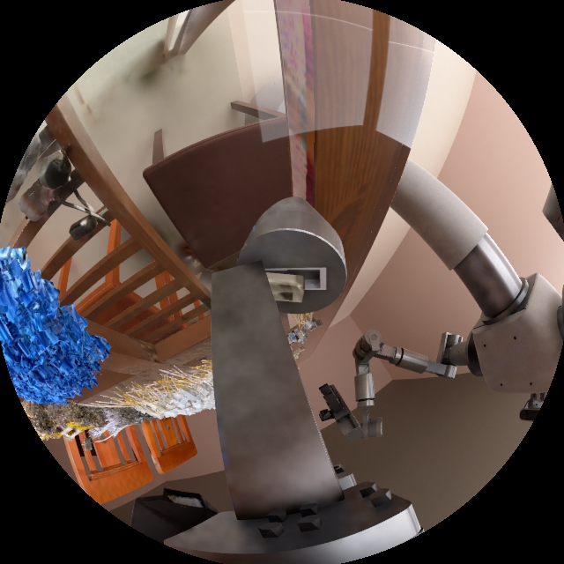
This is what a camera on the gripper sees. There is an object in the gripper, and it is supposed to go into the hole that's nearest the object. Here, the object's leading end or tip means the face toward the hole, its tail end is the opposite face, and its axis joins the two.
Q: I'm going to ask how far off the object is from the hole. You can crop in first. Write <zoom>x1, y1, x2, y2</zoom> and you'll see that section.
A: <zoom>220, 170, 390, 340</zoom>
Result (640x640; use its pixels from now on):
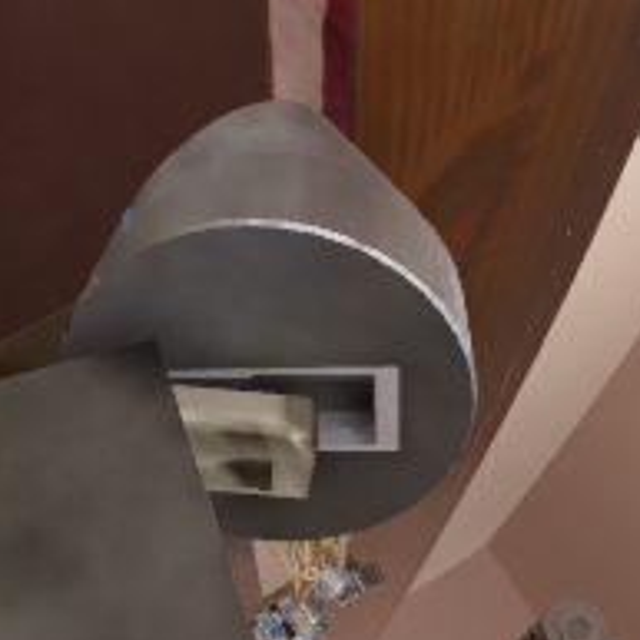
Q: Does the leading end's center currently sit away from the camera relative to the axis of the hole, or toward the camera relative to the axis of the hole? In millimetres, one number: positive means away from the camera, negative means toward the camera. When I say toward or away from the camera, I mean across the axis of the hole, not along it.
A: 2
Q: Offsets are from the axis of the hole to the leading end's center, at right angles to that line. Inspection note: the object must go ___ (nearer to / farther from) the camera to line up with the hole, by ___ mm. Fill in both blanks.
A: Nearer to, 2 mm
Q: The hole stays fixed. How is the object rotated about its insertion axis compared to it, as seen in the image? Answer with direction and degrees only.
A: clockwise 11 degrees
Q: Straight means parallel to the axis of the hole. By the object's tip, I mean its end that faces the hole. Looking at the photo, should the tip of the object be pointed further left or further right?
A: It should be pointed further right.
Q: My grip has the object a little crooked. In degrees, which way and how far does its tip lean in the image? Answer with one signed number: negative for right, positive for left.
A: 4°
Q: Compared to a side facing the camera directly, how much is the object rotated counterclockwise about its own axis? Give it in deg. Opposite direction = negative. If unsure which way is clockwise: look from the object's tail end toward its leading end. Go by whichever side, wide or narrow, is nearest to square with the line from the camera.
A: 4
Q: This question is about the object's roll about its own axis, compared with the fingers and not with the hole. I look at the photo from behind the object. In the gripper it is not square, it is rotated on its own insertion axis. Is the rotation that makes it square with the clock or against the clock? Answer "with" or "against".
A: against
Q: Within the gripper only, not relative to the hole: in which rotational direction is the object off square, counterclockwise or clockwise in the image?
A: Clockwise
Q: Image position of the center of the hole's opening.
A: (262, 412)
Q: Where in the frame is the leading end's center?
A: (205, 419)
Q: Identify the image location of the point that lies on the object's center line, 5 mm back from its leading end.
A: (201, 446)
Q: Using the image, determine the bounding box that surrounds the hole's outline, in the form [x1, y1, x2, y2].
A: [145, 374, 376, 444]
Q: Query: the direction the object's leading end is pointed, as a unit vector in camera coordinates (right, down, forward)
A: [0.07, -0.69, 0.72]
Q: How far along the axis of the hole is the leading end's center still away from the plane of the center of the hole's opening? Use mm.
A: 1 mm
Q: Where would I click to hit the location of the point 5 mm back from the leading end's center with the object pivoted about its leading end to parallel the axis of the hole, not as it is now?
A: (198, 446)
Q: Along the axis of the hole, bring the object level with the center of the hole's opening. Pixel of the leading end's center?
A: (207, 412)
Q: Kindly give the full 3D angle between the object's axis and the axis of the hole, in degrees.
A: 4°
